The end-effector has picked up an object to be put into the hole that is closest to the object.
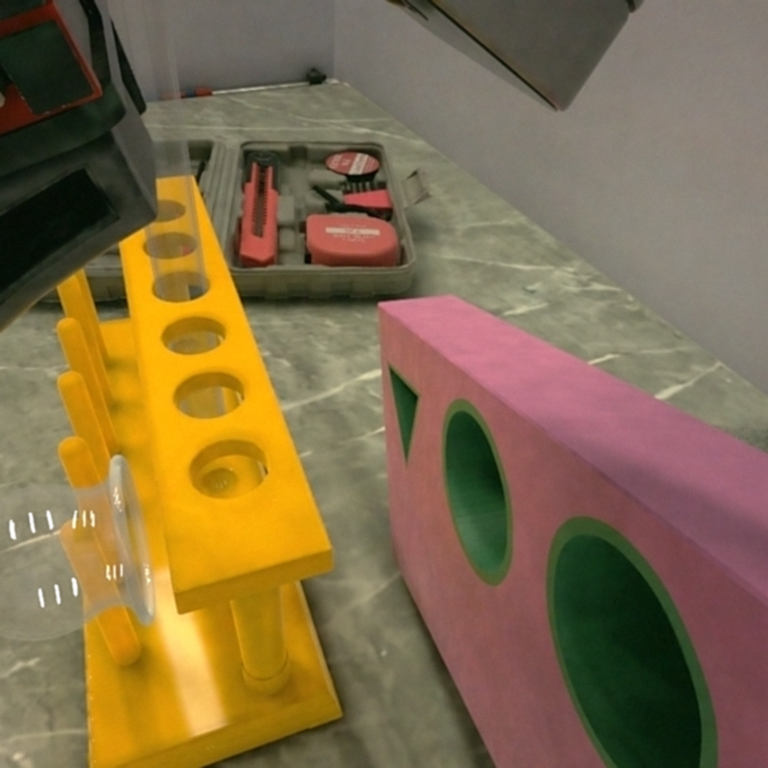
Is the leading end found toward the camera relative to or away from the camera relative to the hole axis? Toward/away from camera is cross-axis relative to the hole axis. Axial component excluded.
toward
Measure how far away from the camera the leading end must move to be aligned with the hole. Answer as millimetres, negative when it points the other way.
5.0
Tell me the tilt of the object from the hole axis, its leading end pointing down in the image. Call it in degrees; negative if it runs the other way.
-4
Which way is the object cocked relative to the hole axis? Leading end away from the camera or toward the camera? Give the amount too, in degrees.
away, 3°
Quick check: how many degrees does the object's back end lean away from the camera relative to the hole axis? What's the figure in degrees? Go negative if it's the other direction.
-3
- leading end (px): [139, 537]
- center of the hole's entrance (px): [472, 490]
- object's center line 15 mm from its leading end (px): [63, 555]
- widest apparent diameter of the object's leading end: 173 px
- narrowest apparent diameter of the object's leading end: 18 px
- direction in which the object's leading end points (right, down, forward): [0.94, -0.19, 0.29]
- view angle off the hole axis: 71°
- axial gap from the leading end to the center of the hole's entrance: 78.0 mm
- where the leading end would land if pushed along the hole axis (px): [477, 477]
